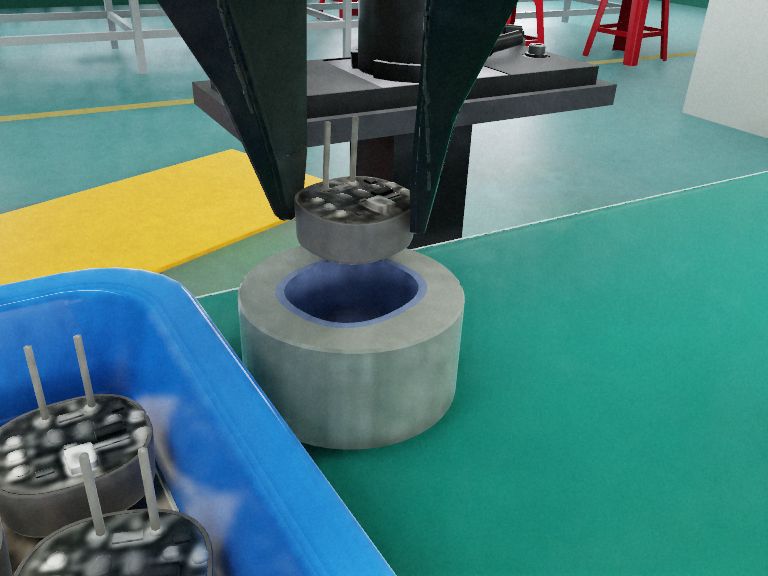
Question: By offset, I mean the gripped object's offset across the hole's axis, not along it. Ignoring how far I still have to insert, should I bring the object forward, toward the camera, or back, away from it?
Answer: I should bring it forward.
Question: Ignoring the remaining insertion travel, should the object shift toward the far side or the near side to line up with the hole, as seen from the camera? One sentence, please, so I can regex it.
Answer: It should shift toward the near side.
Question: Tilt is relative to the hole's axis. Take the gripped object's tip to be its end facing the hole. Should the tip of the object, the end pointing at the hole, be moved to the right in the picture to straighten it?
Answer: Yes
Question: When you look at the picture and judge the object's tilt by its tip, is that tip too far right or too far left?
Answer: The tip is too far left.
